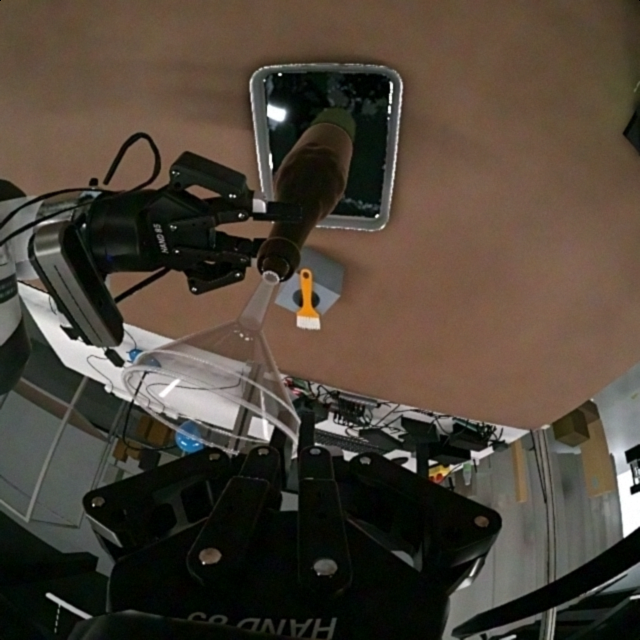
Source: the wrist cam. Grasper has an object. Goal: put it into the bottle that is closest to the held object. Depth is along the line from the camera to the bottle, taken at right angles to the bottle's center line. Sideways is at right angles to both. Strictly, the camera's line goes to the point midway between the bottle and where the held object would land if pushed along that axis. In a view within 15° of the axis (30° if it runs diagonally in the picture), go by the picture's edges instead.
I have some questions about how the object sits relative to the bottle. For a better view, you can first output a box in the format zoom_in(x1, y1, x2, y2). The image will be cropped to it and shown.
zoom_in(220, 220, 320, 320)
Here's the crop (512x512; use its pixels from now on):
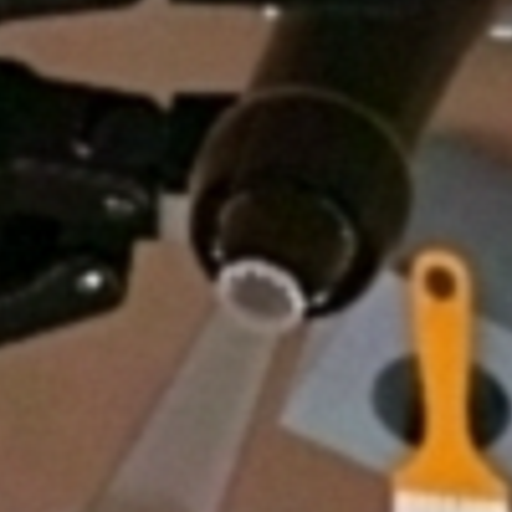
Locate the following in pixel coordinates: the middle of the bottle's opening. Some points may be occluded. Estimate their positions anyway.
[281, 247]
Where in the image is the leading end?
[261, 294]
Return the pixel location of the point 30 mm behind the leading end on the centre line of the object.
[186, 450]
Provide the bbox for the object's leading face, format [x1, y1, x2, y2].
[219, 259, 304, 328]
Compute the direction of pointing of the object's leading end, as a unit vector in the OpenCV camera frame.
[0.21, -0.74, 0.64]
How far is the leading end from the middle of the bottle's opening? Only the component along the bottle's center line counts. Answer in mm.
13 mm
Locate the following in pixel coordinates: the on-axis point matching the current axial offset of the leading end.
[259, 305]
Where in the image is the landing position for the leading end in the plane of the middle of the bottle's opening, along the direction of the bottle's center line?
[284, 236]
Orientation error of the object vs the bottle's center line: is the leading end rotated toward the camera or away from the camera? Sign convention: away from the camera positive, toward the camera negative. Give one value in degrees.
-2
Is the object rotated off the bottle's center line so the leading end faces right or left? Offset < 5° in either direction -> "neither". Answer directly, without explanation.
neither
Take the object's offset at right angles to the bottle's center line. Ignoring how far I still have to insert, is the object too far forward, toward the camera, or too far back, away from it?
It's too far forward.
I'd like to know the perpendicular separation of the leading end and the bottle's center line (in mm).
2 mm
